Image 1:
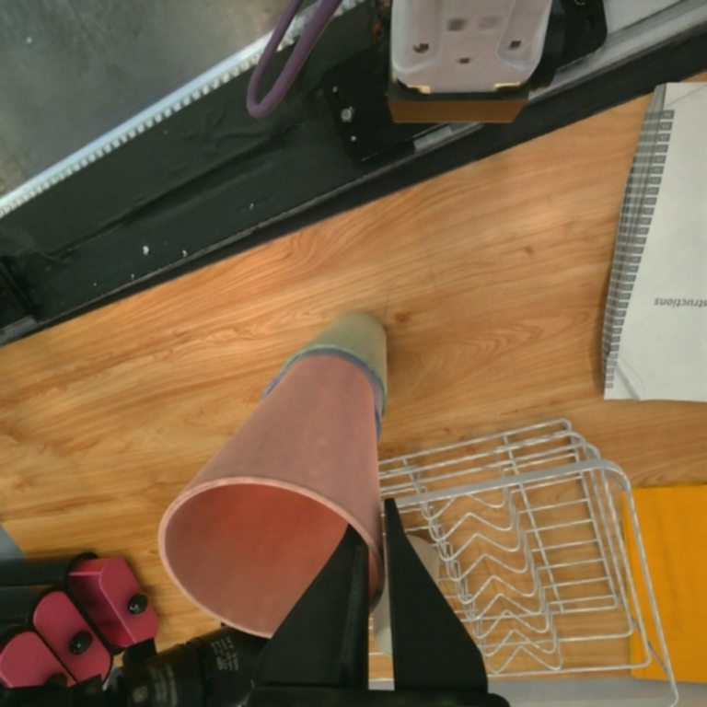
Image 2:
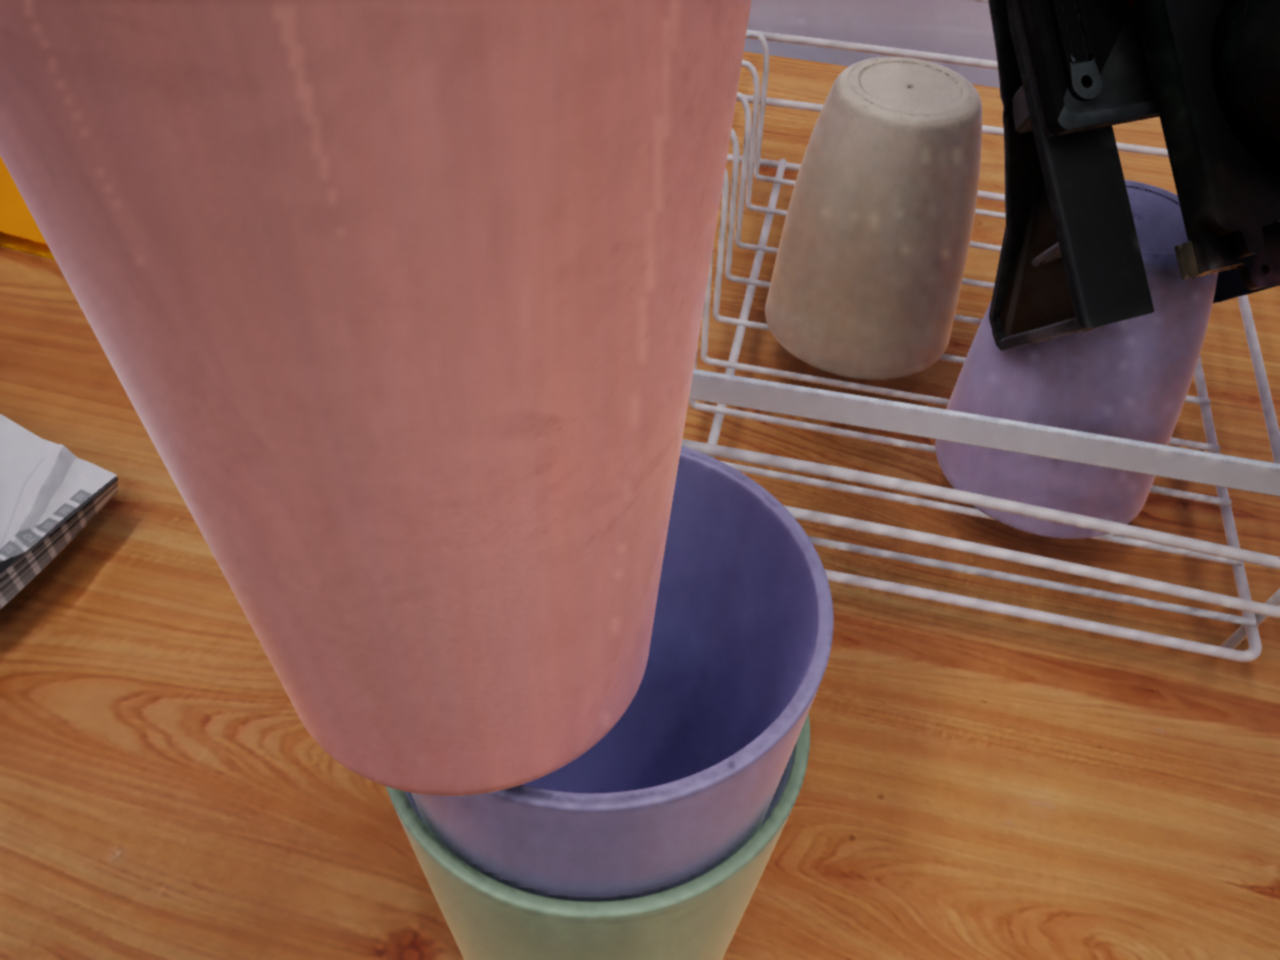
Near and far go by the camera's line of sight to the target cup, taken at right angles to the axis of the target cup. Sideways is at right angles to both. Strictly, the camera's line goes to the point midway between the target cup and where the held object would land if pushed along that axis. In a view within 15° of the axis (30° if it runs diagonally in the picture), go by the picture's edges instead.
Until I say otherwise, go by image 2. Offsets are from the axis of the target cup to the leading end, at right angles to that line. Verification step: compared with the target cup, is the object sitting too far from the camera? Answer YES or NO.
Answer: NO
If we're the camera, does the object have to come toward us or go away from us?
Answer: away from us
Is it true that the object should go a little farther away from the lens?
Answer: Yes
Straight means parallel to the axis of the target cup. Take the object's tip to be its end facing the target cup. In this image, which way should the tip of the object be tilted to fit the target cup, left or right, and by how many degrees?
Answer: Left, 2 degrees
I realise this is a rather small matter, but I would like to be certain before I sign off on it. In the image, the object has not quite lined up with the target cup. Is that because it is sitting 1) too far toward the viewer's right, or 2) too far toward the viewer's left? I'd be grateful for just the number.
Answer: 2
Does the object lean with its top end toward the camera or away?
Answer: away
